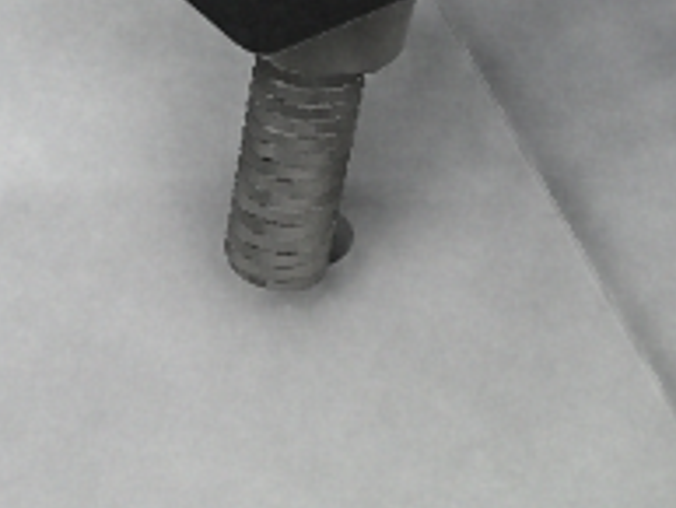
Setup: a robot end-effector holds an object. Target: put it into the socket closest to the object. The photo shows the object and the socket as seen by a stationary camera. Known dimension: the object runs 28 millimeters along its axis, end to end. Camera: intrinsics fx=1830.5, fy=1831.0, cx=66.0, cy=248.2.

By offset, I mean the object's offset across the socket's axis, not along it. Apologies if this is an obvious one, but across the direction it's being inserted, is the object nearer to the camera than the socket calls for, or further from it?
nearer

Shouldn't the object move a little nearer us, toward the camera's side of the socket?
No

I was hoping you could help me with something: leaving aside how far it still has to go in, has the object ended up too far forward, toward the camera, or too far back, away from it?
forward

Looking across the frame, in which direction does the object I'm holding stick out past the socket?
To the left.

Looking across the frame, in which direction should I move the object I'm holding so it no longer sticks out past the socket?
To the right.

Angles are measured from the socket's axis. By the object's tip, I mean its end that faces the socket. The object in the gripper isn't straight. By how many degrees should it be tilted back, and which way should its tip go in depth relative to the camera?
6.2°, tip away from the camera
